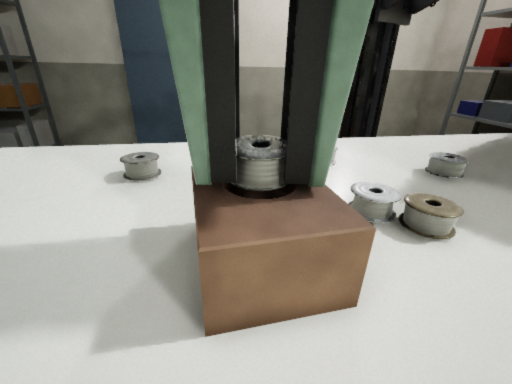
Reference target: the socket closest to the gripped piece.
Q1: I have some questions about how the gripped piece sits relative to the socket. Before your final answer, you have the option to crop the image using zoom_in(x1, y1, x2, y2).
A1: zoom_in(190, 100, 320, 230)
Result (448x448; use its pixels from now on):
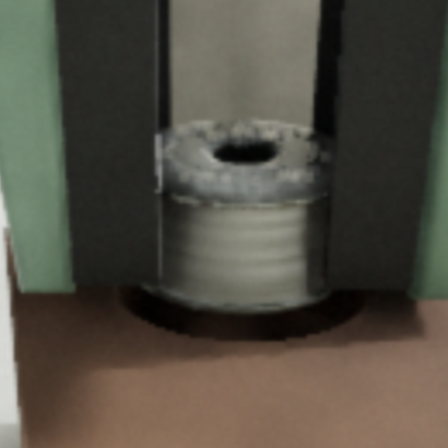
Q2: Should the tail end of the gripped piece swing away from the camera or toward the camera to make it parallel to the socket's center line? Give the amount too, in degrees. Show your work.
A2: Lower end at [239, 265]
10 mm back along its center line: [242, 169]
If it were straight, that would be at [242, 166]
The difference has a component of 2.4 px toward the camera
At about 3.02 px/mm, that's 2.4 / 3.02 = 0.8 mm
Its tail end leans asin(0.8 / 10) = 5° that way, so its lower end points away from the camera
Answer: away, 5°
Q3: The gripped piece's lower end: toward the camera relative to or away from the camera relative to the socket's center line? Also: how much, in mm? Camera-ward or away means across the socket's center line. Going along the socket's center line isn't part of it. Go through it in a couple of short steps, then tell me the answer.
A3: Lower end at [239, 265], socket at [241, 284]
Gap along the axis ≈ 1.4 mm
Pushed straight in, it lands at [239, 278]
Its miss has a component of 6.0 px away from the camera
Scale that way ≈ 3.99 px/mm
Offset = 6.0 / 3.99 = 1.5 mm
Answer: away, 1.5 mm
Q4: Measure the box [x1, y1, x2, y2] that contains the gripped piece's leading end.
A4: [128, 219, 351, 321]
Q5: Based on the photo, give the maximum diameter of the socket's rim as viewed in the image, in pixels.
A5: 253 px
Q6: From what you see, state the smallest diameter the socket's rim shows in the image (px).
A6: 101 px
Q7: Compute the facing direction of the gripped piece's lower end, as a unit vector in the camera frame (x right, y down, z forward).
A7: [-0.02, 0.87, 0.50]
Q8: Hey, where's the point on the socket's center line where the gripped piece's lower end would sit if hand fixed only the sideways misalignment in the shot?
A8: [241, 271]
